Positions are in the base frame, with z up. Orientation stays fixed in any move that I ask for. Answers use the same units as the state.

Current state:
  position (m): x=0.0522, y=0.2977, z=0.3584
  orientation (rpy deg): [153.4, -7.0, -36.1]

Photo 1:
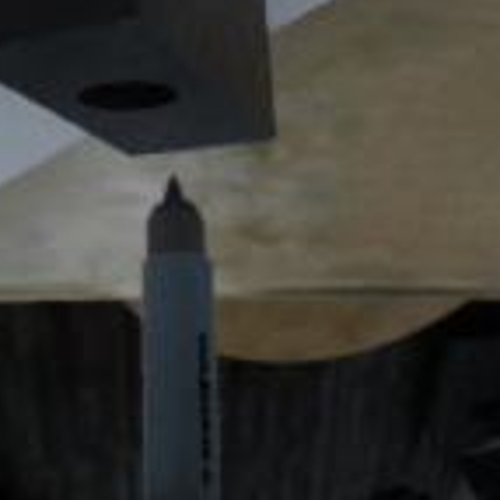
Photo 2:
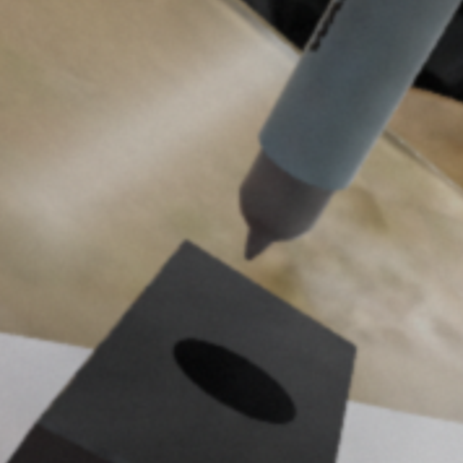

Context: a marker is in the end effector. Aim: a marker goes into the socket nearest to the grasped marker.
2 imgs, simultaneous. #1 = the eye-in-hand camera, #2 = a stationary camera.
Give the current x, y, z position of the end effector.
x=0.0522, y=0.2977, z=0.3584
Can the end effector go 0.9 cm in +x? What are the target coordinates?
x=0.0612, y=0.2977, z=0.3584
